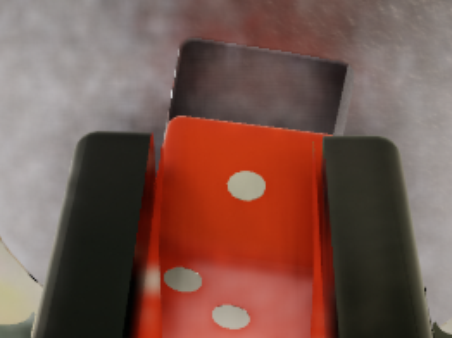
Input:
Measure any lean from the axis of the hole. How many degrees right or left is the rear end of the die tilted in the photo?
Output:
2.9° left.
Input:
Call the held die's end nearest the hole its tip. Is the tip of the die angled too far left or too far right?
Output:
Too far right
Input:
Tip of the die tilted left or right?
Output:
Right
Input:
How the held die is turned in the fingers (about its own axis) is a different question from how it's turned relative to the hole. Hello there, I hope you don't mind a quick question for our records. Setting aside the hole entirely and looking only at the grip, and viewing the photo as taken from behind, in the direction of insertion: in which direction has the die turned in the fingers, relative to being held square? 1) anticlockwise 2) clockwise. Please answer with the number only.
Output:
2
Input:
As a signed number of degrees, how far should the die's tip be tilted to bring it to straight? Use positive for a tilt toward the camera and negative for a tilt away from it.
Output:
-17.2°
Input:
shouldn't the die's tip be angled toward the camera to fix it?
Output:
no
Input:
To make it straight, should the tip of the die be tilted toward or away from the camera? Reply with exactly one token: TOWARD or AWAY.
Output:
AWAY
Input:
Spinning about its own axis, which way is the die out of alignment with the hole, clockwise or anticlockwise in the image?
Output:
It's out anticlockwise.
